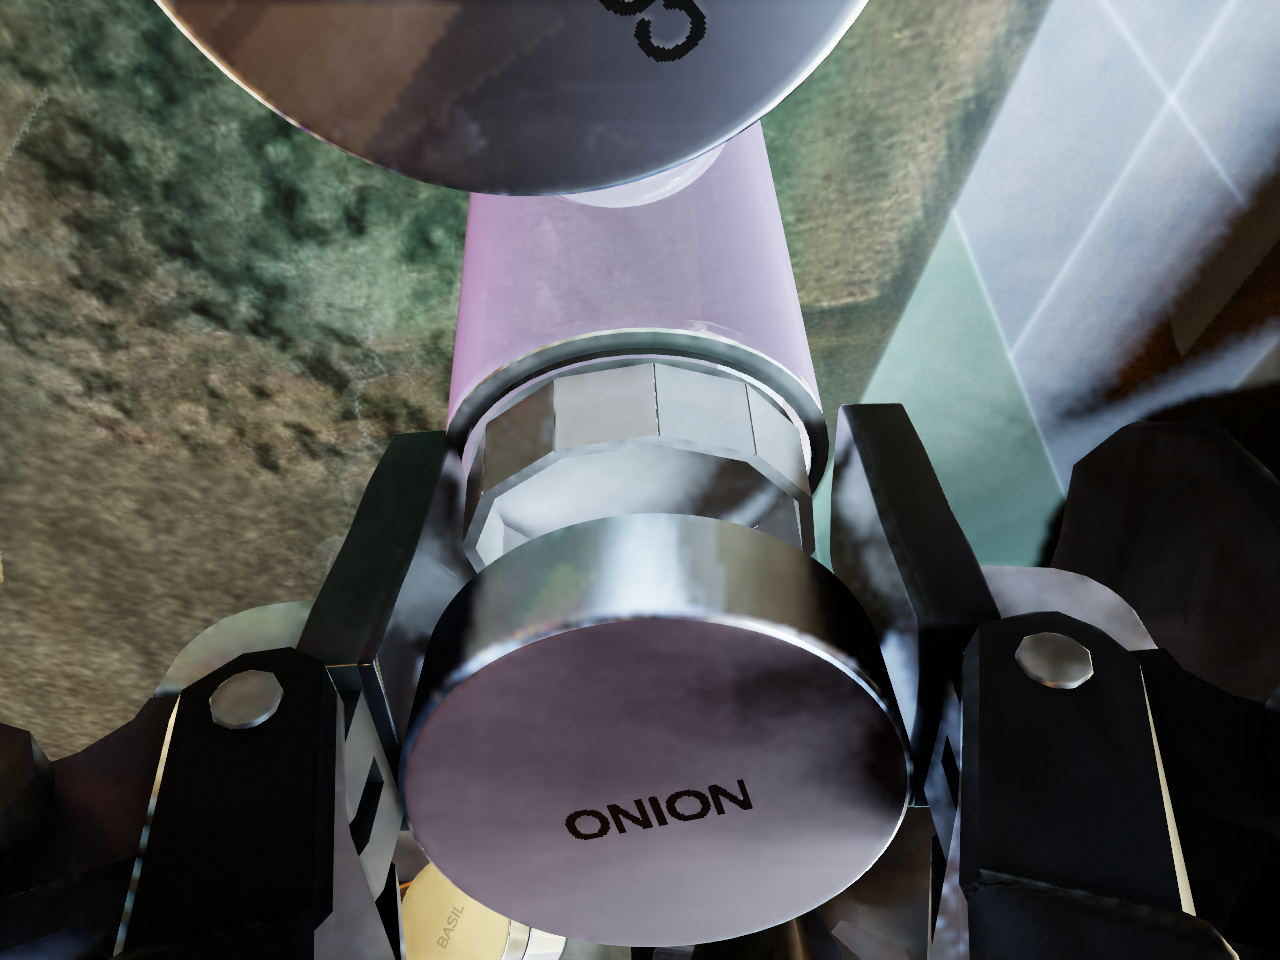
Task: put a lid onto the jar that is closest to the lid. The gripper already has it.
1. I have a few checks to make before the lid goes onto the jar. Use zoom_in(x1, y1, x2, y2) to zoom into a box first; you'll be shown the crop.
zoom_in(230, 190, 1000, 960)
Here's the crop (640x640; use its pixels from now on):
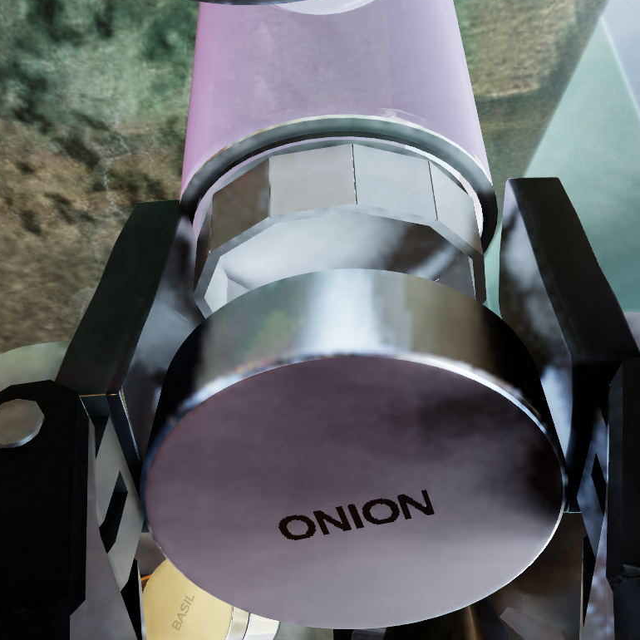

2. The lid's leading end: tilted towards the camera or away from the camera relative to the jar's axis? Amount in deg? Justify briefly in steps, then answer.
If it were straight, the lid would be seen about 65° from end-on
It's seen about 46° from end-on
Its tail end leans 65 - 46 = 19° towards the camera, so its leading end points away from the camera
So: away, 19°

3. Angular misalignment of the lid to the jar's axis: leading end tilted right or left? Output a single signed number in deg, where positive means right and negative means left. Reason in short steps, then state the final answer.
Leading end at (351, 421)
10 mm back along its center line: (353, 492)
If it were straight, that would be at (356, 508)
The difference has a component of 1.9 px left
At about 9.48 px/mm, that's 1.9 / 9.48 = 0.2 mm
Its tail end leans asin(0.2 / 10) = 1° that way, so its leading end points right
So: 1
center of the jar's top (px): (341, 298)
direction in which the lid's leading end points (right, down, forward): [-0.01, -0.55, 0.83]
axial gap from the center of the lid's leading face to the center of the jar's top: 17.1 mm
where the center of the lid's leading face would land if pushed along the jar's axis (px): (344, 296)
